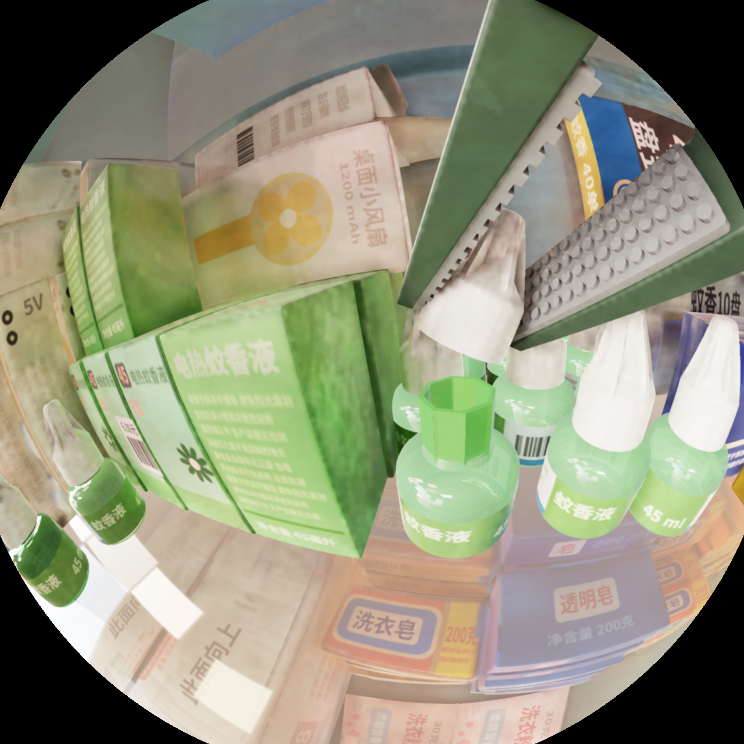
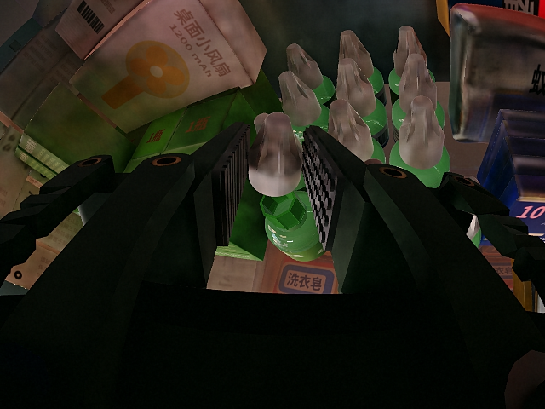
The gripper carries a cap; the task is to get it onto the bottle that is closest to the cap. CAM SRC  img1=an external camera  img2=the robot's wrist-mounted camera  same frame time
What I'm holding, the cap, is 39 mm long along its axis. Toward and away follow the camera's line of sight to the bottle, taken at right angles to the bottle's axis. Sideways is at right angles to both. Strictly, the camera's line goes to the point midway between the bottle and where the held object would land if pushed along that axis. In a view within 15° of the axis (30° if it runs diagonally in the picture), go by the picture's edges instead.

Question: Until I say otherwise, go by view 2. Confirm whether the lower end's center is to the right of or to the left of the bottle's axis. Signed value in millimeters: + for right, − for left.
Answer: 8
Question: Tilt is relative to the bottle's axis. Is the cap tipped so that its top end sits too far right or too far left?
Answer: right
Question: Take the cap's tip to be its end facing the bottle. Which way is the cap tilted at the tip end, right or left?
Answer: Left
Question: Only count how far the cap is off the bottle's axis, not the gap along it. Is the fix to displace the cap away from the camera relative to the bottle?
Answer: No
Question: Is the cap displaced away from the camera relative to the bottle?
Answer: Yes
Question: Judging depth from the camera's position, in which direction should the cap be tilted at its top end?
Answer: Away from the camera's position
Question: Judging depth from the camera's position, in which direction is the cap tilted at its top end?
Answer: Toward the camera's position
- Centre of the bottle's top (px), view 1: (457, 392)
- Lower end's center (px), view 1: (459, 341)
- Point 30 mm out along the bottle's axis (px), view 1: (450, 278)
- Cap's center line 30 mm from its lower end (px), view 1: (498, 242)
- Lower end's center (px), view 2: (274, 174)
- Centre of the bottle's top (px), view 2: (277, 200)
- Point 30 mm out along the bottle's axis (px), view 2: (250, 169)
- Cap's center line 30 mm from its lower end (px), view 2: (277, 134)
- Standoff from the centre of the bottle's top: 11 mm
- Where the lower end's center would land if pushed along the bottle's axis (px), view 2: (282, 185)
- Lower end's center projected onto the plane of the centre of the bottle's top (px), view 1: (461, 377)
